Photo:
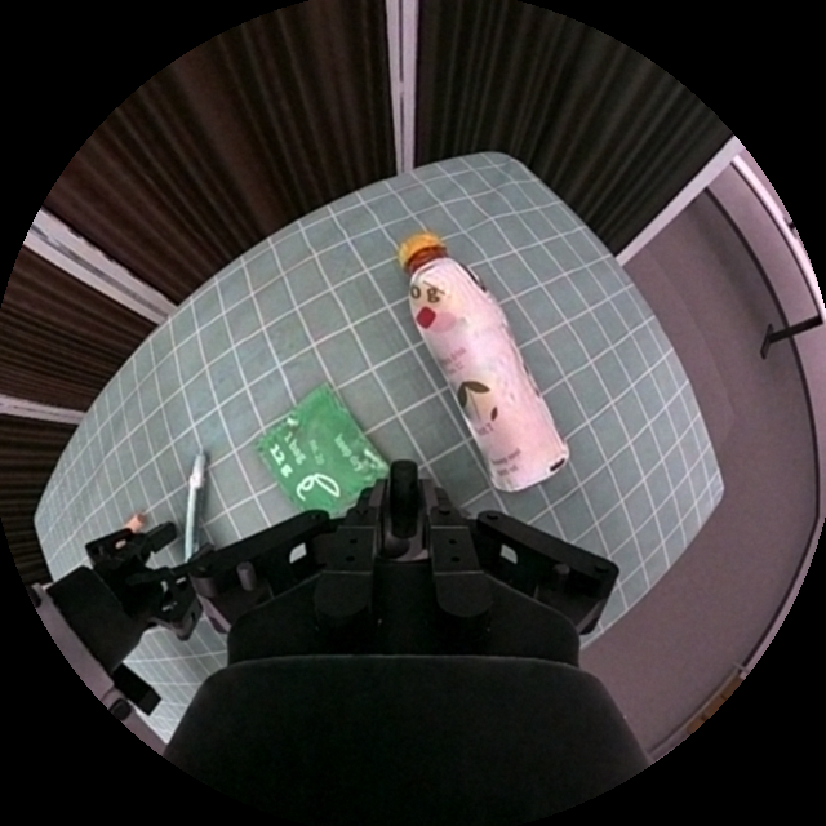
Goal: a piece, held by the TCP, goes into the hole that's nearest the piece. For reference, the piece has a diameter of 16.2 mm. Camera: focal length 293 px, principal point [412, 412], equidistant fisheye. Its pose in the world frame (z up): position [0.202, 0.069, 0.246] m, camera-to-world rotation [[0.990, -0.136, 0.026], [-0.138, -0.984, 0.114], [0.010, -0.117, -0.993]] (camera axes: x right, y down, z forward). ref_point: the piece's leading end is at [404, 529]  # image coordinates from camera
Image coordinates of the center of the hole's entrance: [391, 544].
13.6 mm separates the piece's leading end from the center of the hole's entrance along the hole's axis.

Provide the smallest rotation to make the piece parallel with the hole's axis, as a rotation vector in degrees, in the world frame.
[9, -2, 2]
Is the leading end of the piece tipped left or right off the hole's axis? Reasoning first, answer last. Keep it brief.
Leading end at [404, 529]
30 mm back along its center line: [403, 485]
If it were straight, that would be at [401, 490]
The difference has a component of 2.6 px right
At about 1.97 px/mm, that's 2.6 / 1.97 = 1.3 mm
Its tail end leans asin(1.3 / 30) = 2° that way, so its leading end points left
Answer: left
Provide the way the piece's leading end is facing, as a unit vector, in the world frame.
[-0.13, -0.91, -0.39]
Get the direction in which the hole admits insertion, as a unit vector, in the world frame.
[-0.09, -0.84, -0.53]
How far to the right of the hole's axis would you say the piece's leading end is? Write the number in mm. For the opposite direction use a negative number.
7.8
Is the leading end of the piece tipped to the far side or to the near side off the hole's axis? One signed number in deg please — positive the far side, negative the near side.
-9
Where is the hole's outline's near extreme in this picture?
[392, 559]
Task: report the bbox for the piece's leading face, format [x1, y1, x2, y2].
[389, 521, 418, 539]
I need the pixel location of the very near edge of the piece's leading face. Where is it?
[405, 539]
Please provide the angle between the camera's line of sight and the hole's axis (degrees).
39°
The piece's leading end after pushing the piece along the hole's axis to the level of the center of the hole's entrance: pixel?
[404, 544]
